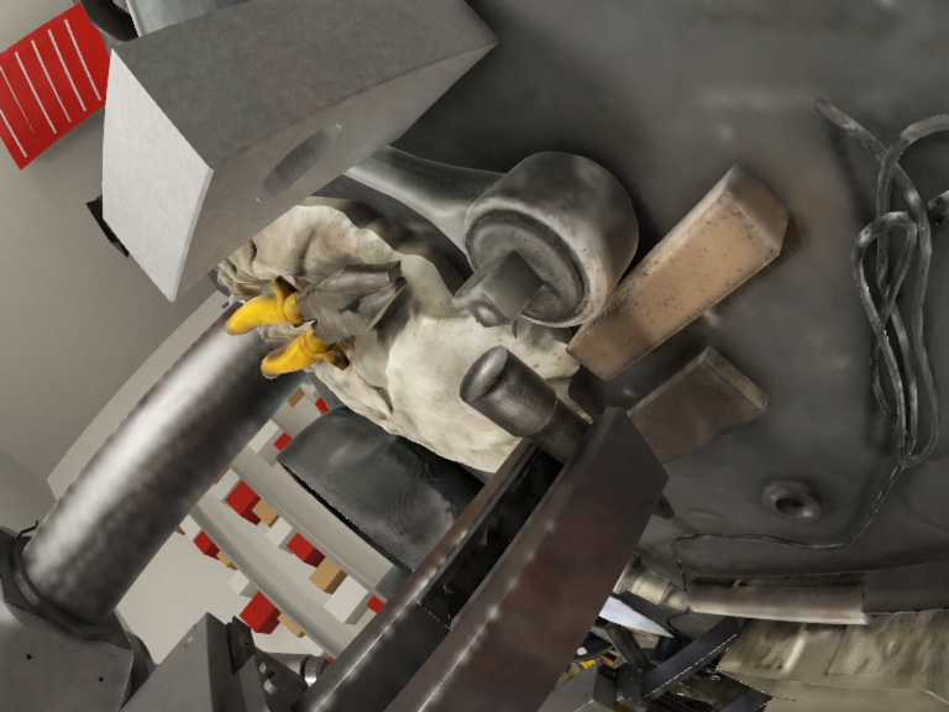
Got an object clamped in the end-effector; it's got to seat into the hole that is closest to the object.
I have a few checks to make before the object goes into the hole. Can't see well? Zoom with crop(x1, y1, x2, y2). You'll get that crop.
crop(200, 0, 770, 570)
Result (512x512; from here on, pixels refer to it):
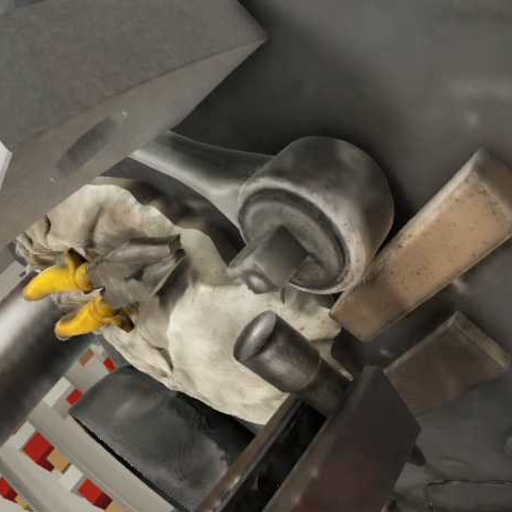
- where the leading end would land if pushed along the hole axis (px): [90, 151]
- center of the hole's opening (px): [88, 147]

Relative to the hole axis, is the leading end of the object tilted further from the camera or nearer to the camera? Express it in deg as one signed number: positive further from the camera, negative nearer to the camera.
-3

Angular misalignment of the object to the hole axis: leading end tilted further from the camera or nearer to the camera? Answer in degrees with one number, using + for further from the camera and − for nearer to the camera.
-3

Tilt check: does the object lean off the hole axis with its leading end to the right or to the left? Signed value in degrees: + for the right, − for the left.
-10

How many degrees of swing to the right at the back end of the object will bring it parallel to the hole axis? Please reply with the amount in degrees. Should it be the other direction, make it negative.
-10
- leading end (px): [253, 334]
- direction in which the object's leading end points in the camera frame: [-0.74, -0.57, -0.35]
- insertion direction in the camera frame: [-0.63, -0.71, -0.31]
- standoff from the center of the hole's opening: 49.6 mm

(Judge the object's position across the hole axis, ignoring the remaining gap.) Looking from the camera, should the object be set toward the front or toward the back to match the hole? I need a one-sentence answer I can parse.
It should be set toward the front.

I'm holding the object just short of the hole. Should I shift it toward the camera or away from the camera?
I should shift it toward the camera.
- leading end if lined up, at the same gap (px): [258, 338]
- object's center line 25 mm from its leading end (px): [331, 393]
